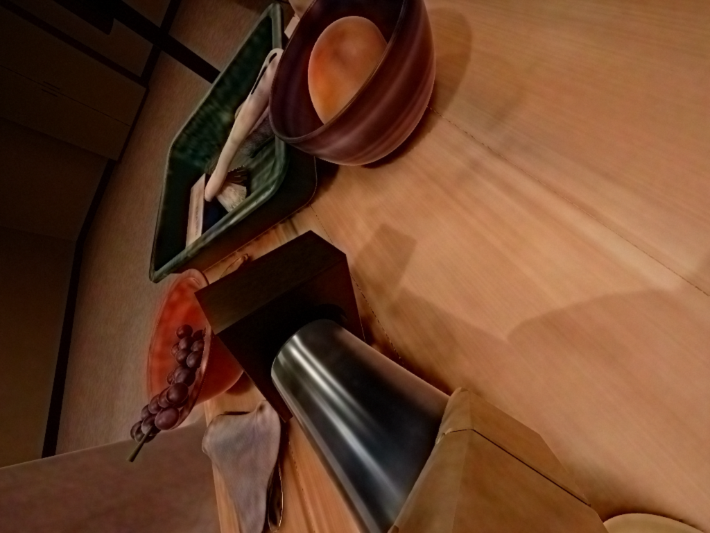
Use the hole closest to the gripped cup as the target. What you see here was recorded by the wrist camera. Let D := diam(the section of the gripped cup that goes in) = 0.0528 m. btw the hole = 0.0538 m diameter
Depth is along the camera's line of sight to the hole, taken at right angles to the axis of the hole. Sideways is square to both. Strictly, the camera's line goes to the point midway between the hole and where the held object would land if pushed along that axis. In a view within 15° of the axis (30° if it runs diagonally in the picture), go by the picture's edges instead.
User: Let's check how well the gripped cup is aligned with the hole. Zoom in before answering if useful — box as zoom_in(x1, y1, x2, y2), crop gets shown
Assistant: zoom_in(200, 230, 500, 530)
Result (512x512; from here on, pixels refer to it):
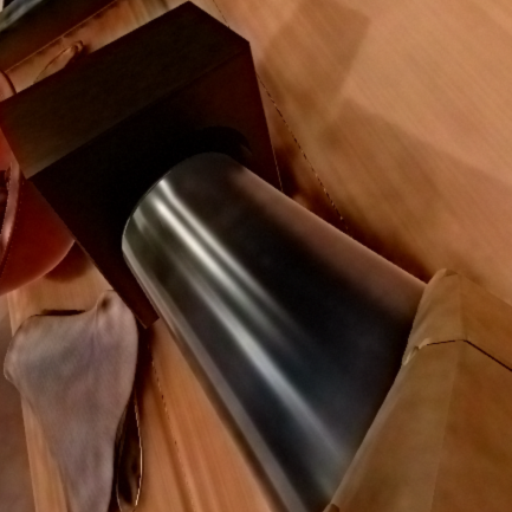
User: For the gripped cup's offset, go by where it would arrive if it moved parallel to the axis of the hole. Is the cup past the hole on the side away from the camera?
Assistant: No
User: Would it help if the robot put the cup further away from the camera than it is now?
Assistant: Yes
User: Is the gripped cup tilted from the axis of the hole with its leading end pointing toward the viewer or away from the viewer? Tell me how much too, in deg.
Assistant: toward, 6°
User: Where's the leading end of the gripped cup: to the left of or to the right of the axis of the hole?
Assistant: left
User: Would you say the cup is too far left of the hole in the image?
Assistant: Yes
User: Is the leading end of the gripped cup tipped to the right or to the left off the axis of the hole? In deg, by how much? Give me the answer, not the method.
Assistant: left, 4°
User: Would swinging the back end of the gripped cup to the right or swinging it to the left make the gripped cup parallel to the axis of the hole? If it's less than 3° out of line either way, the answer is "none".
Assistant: left
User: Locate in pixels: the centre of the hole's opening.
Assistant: (194,188)
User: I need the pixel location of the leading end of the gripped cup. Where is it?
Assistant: (180,206)
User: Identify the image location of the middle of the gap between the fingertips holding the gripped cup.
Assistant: (402,426)
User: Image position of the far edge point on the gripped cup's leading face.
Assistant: (200,230)
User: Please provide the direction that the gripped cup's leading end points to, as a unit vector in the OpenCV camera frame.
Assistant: [-0.69, -0.47, 0.55]
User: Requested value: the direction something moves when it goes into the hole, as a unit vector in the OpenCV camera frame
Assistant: [-0.62, -0.44, 0.65]
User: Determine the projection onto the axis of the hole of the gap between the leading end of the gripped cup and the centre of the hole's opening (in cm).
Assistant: 0.71 cm
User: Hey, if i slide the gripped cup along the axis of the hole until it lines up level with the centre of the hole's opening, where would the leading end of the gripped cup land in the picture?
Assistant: (170,194)
